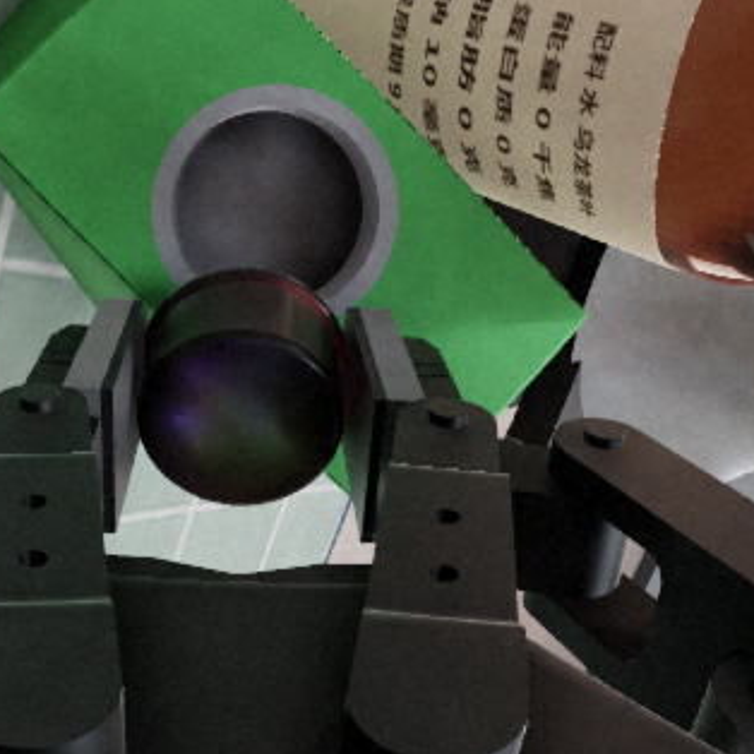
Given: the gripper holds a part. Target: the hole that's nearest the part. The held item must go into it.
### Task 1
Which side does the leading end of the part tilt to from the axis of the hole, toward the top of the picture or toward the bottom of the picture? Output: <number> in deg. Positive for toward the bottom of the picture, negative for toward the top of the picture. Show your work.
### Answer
Leading end at (244, 360)
20 mm back along its center line: (239, 424)
If it were straight, that would be at (260, 384)
The difference has a component of 41.2 px toward the bottom of the picture
At about 6.71 px/mm, that's 41.2 / 6.71 = 6.1 mm
Its back end leans asin(6.1 / 20) = 18° that way, so its leading end points toward the top of the picture
=> -18
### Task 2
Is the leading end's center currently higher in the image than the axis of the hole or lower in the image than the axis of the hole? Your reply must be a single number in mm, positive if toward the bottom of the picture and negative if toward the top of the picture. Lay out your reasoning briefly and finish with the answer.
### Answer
Leading end at (244, 360), hole at (277, 210)
Gap along the axis ≈ 6.6 mm
Pushed straight in, it lands at (240, 353)
Its miss has a component of 143.2 px toward the bottom of the picture
Scale that way ≈ 5.87 px/mm
Offset = 143.2 / 5.87 = 24.4 mm
=> +24.4
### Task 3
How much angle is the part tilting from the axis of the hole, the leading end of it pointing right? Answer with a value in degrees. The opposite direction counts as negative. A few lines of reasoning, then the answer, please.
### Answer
Leading end at (244, 360)
20 mm back along its center line: (239, 424)
If it were straight, that would be at (260, 384)
The difference has a component of 19.2 px left
At about 6.9 px/mm, that's 19.2 / 6.9 = 2.8 mm
Its back end leans asin(2.8 / 20) = 8° that way, so its leading end points right
=> +8
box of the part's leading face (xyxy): [142, 265, 347, 445]
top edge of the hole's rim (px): (277, 104)
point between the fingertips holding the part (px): (243, 374)
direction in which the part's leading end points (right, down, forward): [0.04, -0.29, 0.96]
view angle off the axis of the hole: 8°
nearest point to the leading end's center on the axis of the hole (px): (283, 210)
